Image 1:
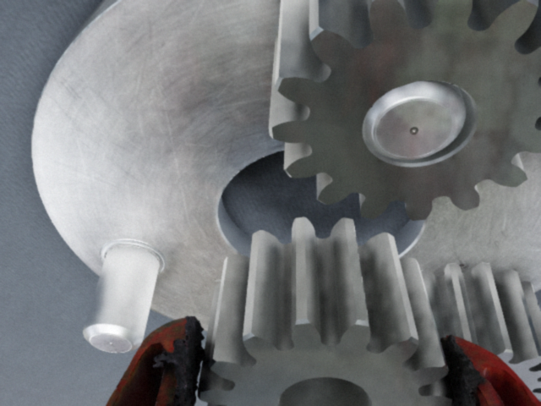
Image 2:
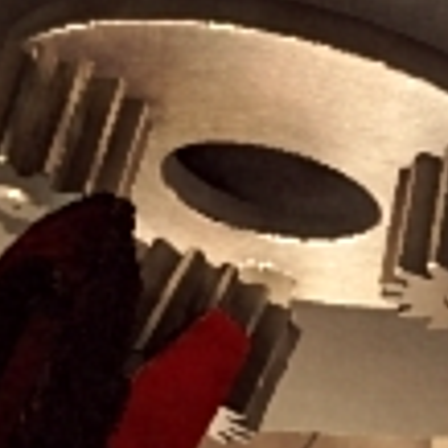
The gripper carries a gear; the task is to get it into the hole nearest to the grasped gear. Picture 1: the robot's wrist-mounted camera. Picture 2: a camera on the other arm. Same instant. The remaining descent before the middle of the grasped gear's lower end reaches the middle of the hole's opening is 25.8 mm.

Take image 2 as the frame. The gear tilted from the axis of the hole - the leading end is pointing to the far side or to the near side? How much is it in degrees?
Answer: 4° to the far side
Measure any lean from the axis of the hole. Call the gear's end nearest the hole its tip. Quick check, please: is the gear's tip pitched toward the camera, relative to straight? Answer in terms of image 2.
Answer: No
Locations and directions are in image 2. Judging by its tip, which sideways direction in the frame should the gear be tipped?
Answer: Left
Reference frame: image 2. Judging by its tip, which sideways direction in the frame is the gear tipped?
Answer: Right
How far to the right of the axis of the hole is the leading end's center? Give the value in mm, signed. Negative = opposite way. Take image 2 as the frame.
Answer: -7.4
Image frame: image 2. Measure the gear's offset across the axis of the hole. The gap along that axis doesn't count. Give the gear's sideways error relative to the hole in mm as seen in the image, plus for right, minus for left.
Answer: -7.4 mm
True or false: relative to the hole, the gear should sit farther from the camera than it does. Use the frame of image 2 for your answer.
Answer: True
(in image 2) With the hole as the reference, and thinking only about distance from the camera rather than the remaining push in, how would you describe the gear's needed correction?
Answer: Further from the camera
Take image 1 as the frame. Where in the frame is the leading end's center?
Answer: [318, 297]
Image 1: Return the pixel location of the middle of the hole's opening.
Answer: [320, 222]
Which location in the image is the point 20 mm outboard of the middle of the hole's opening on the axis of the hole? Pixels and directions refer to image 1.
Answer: [321, 292]
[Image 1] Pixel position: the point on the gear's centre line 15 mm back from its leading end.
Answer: [321, 357]
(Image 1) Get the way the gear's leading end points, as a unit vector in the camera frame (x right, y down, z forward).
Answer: [0.03, -0.58, 0.81]
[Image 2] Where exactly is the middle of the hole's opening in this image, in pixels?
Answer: [269, 197]
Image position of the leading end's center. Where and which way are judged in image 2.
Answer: [211, 294]
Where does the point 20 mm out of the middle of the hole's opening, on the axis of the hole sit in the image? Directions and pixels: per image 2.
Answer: [250, 278]
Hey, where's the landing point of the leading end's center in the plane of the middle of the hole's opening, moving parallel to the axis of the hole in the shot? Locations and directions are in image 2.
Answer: [237, 187]
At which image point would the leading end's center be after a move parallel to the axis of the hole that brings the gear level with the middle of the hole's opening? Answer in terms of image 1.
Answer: [317, 202]
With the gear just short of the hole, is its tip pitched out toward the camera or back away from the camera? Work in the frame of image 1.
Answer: Back away from the camera
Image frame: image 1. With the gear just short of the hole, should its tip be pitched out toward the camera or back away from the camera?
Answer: Out toward the camera
